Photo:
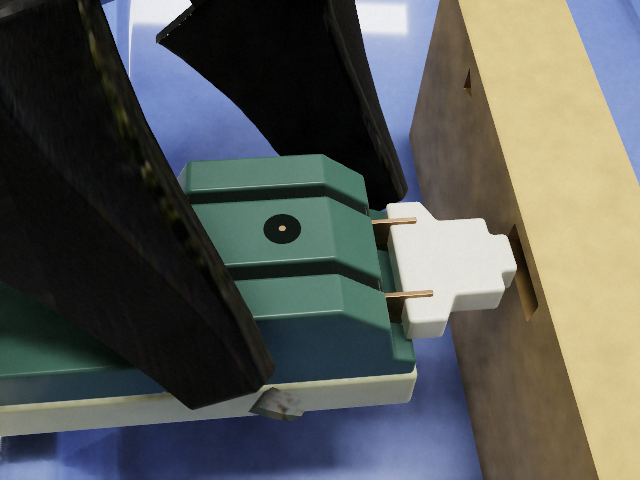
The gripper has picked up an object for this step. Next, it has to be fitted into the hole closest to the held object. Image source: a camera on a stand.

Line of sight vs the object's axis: 71°
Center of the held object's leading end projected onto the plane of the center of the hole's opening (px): [522, 259]
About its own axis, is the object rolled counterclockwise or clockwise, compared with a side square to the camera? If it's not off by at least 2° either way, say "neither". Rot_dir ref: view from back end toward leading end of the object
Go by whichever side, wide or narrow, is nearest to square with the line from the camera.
Counterclockwise
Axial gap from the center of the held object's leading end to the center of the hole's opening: 3 mm
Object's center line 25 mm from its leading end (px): [399, 268]
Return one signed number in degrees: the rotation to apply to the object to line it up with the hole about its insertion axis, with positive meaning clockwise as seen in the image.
7
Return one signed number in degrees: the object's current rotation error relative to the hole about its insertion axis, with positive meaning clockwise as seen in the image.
-7
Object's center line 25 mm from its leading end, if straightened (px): [399, 270]
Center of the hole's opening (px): [520, 272]
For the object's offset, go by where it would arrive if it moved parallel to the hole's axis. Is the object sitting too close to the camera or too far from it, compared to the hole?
Too close
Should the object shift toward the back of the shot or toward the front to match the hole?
Toward the back
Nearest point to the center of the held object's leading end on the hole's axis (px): [507, 273]
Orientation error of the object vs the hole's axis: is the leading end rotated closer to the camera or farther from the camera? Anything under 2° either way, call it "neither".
neither
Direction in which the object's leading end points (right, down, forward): [0.99, -0.06, 0.08]
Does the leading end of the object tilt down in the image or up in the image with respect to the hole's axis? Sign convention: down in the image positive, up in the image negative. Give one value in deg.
1
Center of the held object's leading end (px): [508, 261]
